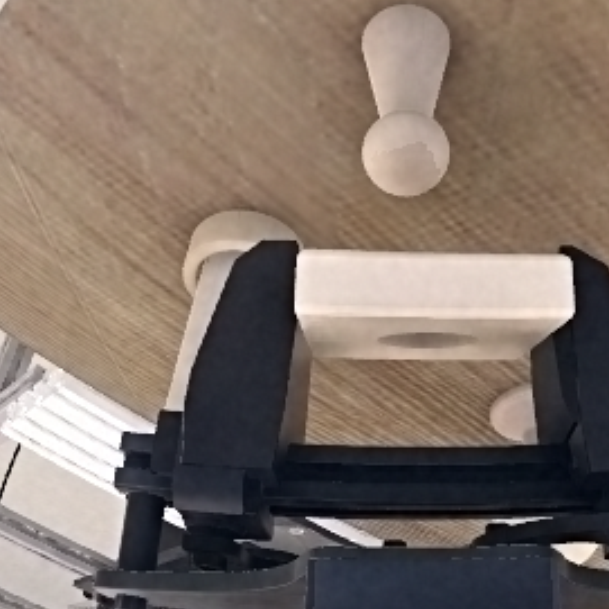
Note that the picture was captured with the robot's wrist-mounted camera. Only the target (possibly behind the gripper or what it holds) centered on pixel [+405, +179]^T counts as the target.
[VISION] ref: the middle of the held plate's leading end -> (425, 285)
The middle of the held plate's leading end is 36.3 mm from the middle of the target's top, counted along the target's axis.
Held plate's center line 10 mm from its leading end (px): (425, 340)
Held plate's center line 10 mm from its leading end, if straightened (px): (426, 328)
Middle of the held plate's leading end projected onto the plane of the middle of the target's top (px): (422, 162)

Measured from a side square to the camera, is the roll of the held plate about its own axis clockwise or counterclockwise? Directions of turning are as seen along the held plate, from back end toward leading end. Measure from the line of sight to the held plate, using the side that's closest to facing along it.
Clockwise

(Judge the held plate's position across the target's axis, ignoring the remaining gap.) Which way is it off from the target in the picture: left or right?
Right

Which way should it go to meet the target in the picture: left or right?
Left

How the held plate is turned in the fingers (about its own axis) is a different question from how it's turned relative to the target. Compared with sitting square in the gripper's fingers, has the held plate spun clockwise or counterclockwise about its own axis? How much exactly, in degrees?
Clockwise, 3°

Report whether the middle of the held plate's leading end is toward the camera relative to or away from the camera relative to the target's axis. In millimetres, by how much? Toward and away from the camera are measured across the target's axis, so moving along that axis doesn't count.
Toward, 4.8 mm

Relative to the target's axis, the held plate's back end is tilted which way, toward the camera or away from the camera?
Away

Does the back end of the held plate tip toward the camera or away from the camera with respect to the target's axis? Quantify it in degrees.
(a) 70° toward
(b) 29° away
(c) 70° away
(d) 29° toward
b
